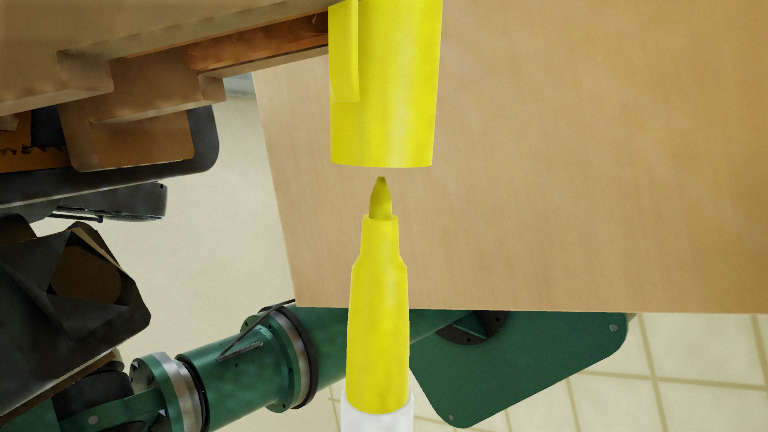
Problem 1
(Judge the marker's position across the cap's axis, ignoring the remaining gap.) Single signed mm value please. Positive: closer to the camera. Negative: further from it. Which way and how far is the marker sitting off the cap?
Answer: -6.1
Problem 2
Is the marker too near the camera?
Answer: No
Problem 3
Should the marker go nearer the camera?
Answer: Yes
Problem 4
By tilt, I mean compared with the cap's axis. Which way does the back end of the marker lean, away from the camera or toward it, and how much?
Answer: Away from the camera, 4 degrees.
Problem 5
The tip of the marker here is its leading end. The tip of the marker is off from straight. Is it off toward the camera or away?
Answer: toward
